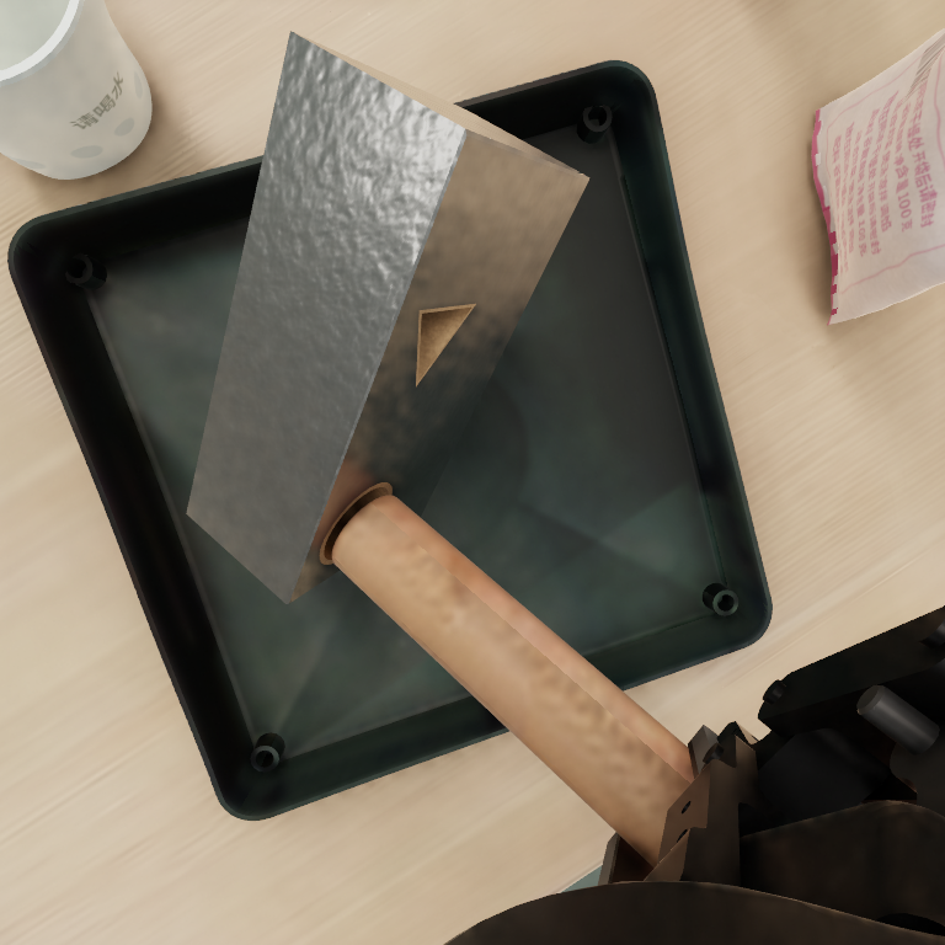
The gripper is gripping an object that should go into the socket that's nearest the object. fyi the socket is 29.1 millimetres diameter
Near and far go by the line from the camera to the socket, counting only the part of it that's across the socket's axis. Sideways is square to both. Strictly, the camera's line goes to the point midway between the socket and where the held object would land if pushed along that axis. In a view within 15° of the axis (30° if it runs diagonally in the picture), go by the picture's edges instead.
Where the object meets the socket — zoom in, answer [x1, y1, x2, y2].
[210, 450, 610, 850]
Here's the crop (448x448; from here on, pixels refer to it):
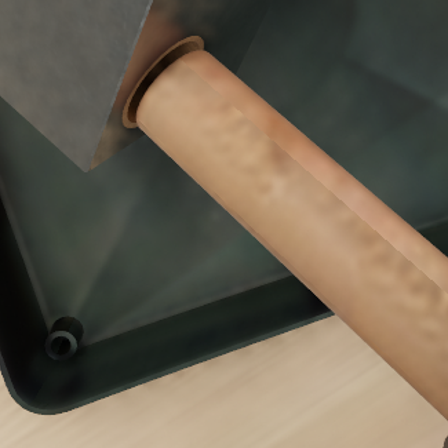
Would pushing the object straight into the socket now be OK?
No. Tilt the object's rear end 2 degrees up in the image and 3 degrees away from the camera, pivoting on its leading end. Shift the object 2 mm away from the camera. Then push it straight in.
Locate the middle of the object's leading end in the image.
(172, 87)
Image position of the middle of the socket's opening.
(164, 82)
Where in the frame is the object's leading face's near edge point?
(156, 74)
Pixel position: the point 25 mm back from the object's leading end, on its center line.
(235, 144)
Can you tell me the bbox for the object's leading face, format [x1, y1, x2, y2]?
[133, 48, 208, 126]
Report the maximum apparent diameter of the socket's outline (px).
103
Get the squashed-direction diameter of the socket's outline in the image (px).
34
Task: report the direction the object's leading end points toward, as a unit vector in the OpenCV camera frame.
[-0.75, -0.59, 0.30]
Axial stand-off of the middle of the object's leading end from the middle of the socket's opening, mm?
4 mm
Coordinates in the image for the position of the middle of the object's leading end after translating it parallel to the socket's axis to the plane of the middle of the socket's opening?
(163, 80)
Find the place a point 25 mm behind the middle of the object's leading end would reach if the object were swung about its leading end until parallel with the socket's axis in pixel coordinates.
(239, 142)
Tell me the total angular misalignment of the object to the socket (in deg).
4
